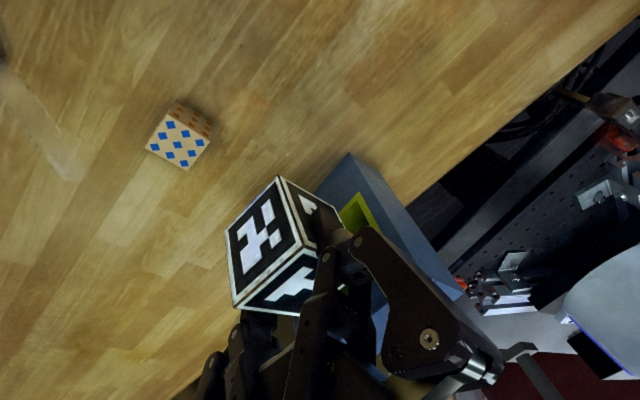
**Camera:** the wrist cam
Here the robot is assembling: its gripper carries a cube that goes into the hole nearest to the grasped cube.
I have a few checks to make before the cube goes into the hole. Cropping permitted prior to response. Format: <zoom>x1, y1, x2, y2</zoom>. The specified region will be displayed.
<zoom>190, 160, 400, 370</zoom>
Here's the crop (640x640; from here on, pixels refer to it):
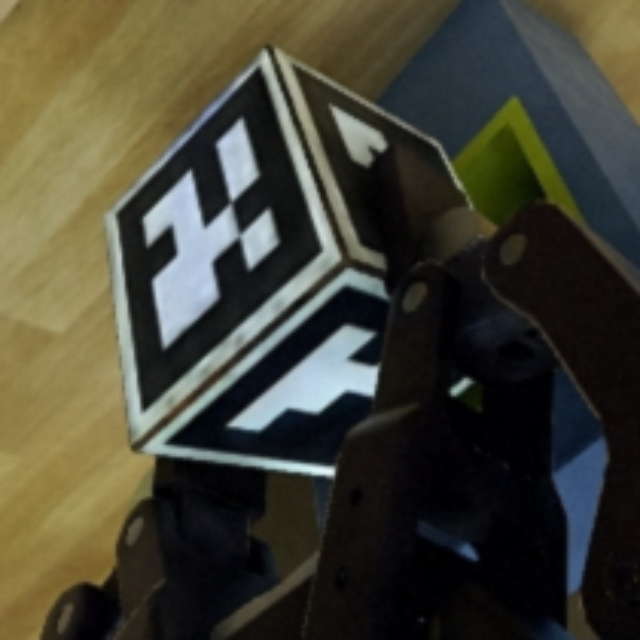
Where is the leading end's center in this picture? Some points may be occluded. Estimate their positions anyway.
(396, 302)
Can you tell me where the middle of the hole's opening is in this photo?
(463, 283)
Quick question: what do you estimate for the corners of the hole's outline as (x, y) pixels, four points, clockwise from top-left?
(508, 120), (600, 302), (413, 465), (367, 269)
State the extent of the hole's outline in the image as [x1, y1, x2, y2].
[367, 120, 600, 465]
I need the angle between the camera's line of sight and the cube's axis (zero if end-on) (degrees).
43°
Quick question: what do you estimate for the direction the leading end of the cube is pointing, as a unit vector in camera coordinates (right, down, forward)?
[0.64, 0.37, 0.67]
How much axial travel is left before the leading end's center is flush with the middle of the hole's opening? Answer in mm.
11.8 mm
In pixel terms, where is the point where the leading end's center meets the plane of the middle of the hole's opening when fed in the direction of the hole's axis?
(434, 316)
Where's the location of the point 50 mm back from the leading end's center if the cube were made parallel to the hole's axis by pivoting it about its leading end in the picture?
(206, 231)
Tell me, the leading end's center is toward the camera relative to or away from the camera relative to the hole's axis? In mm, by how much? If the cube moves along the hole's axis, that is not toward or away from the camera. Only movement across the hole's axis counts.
away, 6.0 mm
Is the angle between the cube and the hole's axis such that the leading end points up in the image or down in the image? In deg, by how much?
0°
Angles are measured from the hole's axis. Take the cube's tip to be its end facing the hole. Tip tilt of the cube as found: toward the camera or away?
As found, the tip is tilted 12° away from the camera.
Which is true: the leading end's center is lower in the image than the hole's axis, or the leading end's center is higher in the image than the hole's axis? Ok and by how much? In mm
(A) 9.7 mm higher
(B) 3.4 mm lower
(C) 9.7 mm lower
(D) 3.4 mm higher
C
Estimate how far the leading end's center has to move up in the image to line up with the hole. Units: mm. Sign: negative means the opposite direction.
+9.7
